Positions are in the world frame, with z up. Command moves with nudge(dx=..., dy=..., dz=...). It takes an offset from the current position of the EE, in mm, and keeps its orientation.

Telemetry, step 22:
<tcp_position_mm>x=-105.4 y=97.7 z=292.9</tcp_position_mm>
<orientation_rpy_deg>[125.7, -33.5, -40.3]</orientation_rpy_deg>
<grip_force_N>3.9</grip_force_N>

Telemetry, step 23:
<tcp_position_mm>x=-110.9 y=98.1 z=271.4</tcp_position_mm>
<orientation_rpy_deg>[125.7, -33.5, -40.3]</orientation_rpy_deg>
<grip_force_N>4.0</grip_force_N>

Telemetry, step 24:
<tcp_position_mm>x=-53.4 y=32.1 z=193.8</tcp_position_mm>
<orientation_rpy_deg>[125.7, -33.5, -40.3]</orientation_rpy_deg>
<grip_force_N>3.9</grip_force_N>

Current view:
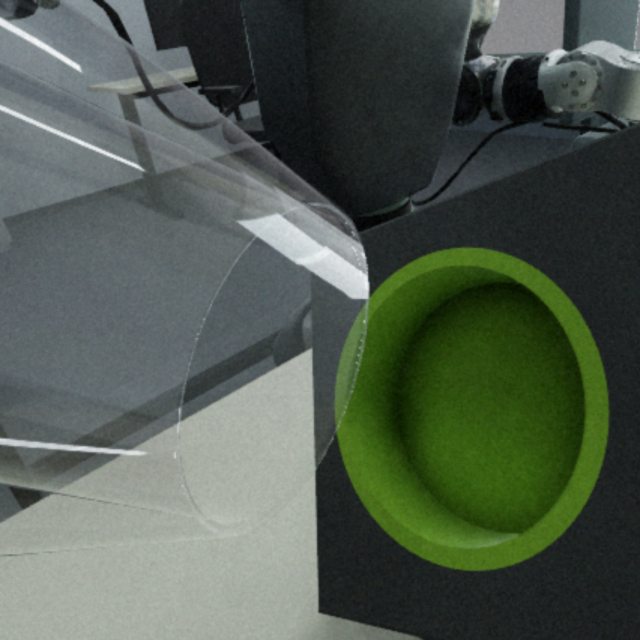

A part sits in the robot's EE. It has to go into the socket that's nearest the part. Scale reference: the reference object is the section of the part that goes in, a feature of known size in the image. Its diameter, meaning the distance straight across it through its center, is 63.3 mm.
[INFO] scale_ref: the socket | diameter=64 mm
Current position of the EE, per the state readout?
x=-53.4 y=32.1 z=193.8
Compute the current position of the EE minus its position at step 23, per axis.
x=57.5 y=-66.0 z=-77.6
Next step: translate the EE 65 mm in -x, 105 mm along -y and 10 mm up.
nudge(dx=-65.0, dy=-105.0, dz=10.0)
